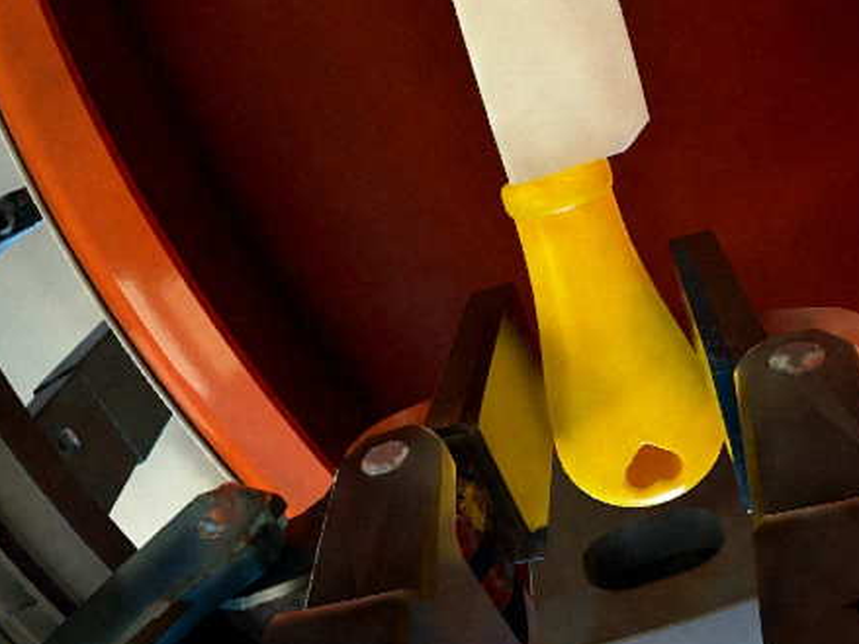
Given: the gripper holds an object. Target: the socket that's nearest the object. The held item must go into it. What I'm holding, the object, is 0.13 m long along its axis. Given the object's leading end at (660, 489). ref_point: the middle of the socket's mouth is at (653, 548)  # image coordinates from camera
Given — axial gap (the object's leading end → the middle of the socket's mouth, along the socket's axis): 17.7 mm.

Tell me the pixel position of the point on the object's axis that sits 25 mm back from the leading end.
(618, 366)

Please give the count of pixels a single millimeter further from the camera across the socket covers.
3.7

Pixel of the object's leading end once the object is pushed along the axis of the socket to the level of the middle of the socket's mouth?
(684, 556)

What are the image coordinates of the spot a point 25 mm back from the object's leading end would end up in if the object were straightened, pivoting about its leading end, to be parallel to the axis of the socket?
(619, 368)

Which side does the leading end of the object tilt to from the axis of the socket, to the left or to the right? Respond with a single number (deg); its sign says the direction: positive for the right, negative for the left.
0

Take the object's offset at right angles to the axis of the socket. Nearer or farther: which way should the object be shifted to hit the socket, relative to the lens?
Farther

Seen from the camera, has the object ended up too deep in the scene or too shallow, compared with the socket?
Too shallow

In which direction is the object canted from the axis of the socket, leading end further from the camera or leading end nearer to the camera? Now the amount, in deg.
2° nearer

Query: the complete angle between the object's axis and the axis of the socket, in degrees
2
